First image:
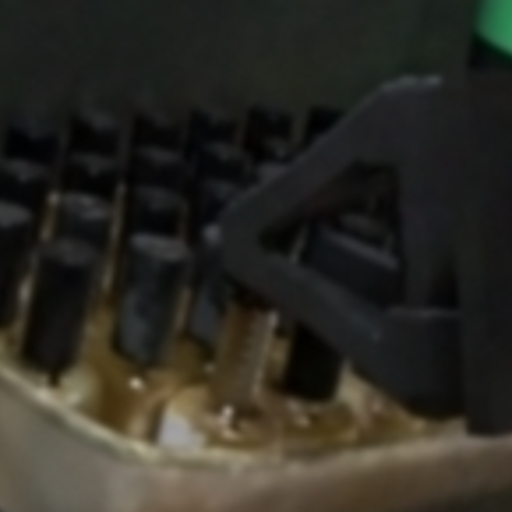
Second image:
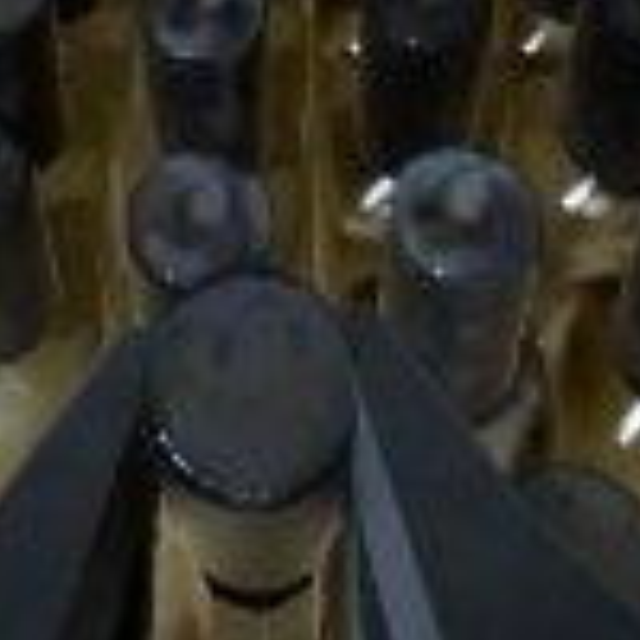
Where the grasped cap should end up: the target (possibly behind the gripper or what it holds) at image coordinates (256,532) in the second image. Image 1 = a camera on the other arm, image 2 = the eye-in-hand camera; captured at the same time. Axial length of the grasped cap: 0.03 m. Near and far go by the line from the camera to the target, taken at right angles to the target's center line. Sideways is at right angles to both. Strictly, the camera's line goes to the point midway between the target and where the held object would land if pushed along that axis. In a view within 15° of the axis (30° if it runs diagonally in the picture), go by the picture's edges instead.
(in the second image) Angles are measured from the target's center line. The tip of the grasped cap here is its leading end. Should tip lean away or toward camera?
toward

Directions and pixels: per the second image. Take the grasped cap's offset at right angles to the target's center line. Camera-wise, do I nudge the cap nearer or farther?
nearer
